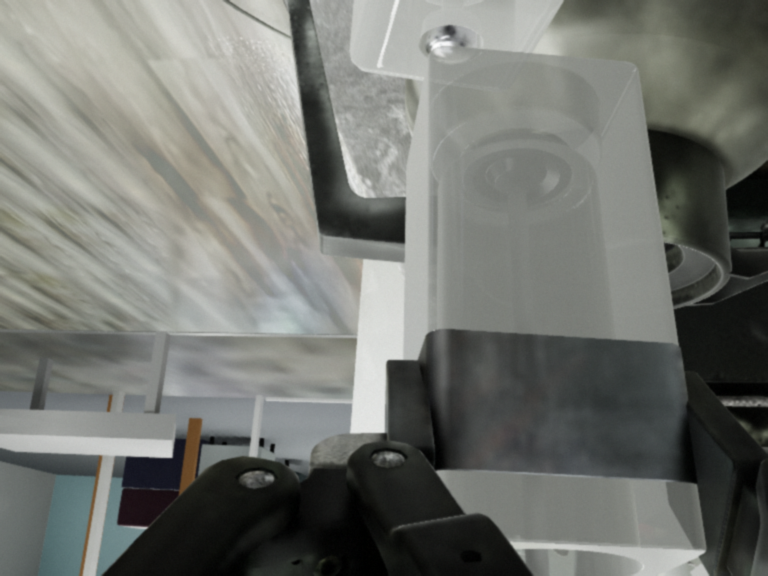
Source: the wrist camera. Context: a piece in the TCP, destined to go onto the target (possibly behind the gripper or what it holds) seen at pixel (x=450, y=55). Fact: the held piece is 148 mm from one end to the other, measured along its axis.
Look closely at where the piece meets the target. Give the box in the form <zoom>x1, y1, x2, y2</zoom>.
<zoom>410, 30, 720, 340</zoom>
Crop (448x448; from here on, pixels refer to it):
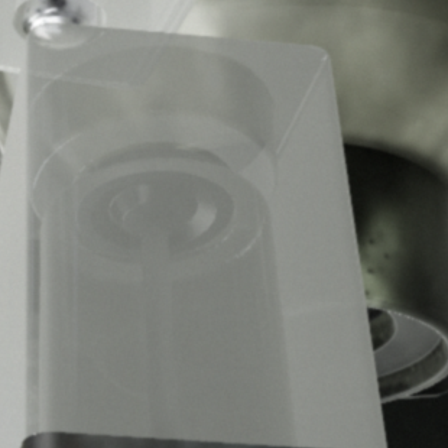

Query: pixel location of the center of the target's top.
(58, 36)

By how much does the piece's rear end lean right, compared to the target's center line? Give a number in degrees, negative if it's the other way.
3

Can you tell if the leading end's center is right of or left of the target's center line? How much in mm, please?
15.7 mm right

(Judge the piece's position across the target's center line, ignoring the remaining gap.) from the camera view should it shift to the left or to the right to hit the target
to the left

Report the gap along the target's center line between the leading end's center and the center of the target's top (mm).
18.2

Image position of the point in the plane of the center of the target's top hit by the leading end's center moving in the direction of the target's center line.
(150, 36)

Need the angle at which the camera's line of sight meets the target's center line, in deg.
56

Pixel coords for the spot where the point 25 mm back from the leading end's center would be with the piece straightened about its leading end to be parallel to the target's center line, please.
(146, 266)

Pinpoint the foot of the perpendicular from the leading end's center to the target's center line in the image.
(54, 128)

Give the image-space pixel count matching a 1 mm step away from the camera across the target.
3.4

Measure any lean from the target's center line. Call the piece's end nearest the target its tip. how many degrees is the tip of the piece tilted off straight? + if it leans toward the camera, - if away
-9°

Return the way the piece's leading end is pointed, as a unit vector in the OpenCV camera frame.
[0.03, -0.88, 0.47]

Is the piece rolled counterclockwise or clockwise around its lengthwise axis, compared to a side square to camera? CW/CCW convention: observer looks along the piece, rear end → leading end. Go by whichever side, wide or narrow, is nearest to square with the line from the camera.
Clockwise

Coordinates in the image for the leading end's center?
(148, 129)
